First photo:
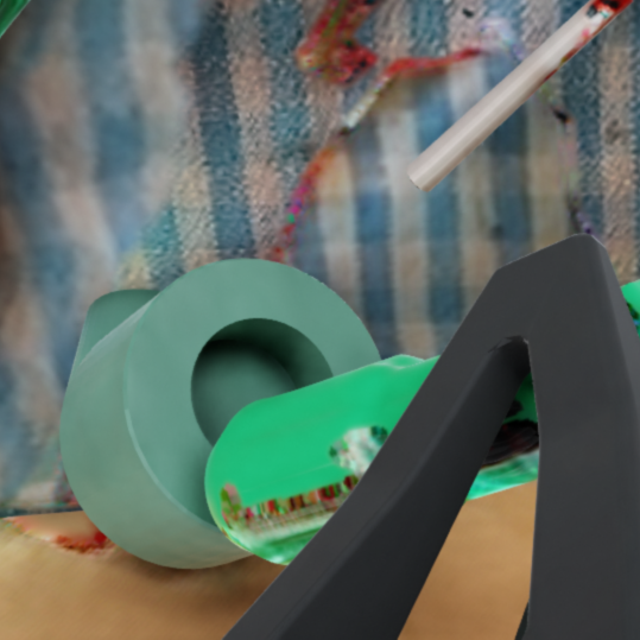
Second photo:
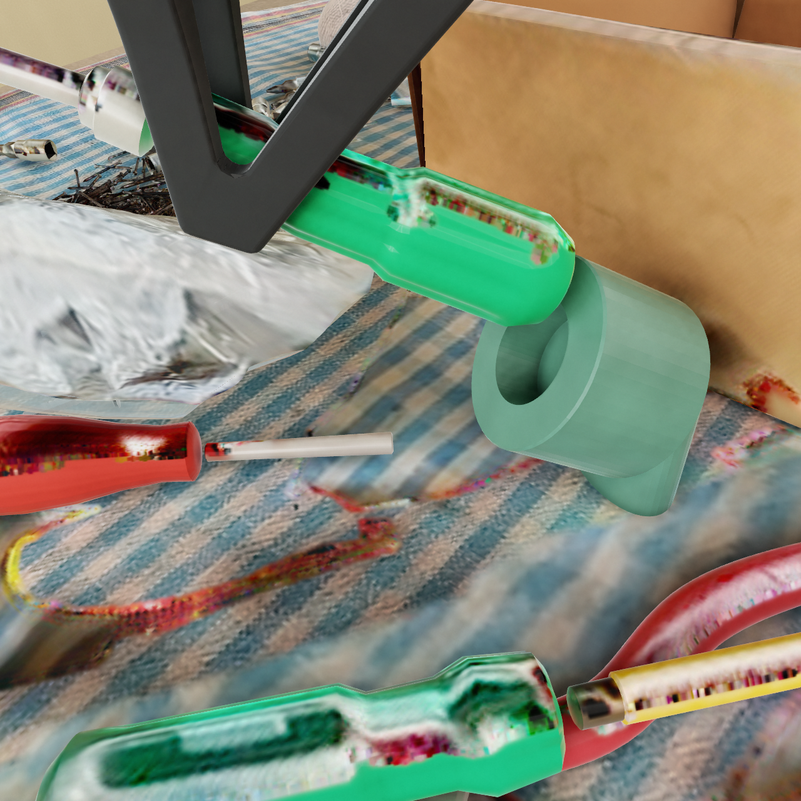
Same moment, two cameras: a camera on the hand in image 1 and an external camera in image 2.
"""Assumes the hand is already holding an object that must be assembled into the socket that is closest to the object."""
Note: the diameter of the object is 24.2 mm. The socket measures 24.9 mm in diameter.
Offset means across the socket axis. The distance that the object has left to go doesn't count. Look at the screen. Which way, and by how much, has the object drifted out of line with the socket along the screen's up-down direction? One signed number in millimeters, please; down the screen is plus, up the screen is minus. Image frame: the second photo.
-15.6 mm
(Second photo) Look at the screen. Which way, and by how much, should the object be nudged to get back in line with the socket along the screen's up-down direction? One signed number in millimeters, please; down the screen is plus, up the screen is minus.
+15.6 mm
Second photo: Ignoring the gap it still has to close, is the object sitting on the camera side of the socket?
Yes
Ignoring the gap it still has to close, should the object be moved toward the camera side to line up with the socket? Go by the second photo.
No
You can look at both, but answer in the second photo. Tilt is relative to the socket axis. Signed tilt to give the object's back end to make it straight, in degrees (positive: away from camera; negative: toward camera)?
-12°
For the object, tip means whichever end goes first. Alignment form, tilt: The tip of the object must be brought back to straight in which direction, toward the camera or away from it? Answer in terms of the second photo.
The tip must be brought back 12° away from the camera.
